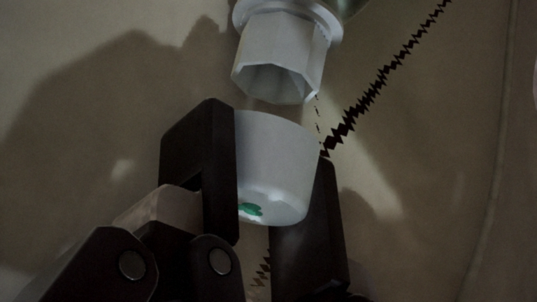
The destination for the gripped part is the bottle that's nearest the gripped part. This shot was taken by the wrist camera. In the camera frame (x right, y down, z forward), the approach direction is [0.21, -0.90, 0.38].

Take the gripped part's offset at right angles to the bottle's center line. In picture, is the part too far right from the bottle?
Yes

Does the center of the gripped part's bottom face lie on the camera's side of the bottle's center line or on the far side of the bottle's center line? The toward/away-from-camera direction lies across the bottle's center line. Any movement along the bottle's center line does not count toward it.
camera's side

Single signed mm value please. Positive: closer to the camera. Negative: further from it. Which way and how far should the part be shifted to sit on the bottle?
-2.5

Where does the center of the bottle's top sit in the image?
[273, 84]

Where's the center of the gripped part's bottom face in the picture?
[263, 138]

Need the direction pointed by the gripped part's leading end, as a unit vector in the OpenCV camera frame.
[0.21, -0.90, 0.38]

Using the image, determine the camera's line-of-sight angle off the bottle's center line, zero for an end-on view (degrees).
62

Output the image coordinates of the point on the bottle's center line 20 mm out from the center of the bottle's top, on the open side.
[258, 150]

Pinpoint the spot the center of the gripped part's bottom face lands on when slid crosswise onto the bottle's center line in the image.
[260, 141]

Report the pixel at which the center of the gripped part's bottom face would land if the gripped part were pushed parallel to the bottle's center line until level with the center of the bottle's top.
[276, 80]

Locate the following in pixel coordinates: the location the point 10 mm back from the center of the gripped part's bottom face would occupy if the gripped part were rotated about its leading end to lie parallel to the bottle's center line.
[255, 173]

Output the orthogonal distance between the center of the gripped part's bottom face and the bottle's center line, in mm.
2.6
